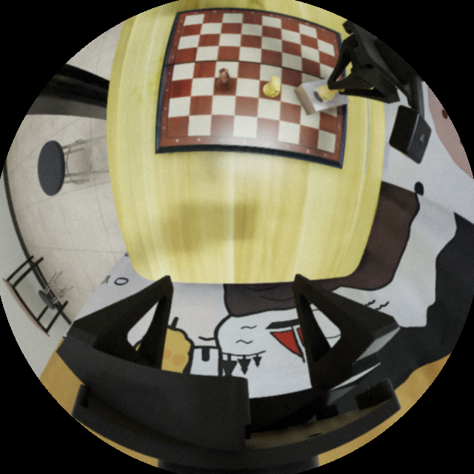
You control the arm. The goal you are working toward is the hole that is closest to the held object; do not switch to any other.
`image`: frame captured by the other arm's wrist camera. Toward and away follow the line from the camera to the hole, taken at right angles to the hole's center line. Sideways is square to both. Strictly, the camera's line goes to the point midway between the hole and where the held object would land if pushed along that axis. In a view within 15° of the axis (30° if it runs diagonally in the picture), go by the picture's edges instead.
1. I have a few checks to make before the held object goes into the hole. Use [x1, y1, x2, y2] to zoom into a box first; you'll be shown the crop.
[280, 40, 380, 140]
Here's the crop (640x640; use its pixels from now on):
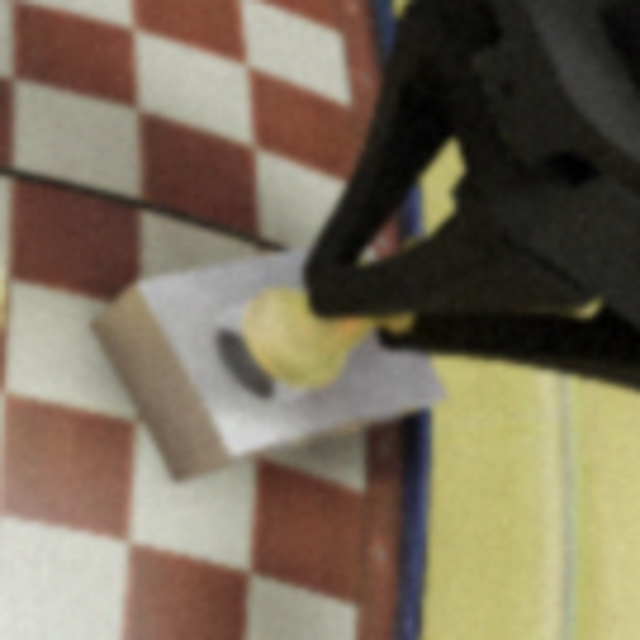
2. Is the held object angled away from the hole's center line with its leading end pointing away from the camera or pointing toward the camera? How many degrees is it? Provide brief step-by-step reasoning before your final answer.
Leading end at [281, 345]
10 mm back along its center line: [309, 330]
If it were straight, that would be at [302, 333]
The difference has a component of 7.7 px away from the camera
At about 3.1 px/mm, that's 7.7 / 3.1 = 2.5 mm
Its rear end leans asin(2.5 / 10) = 14° that way, so its leading end points toward the camera
=> Toward, 14°
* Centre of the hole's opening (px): [265, 351]
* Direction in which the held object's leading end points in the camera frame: [-0.23, -0.30, 0.92]
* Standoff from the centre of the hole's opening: 7.6 mm
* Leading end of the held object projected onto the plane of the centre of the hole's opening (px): [266, 353]
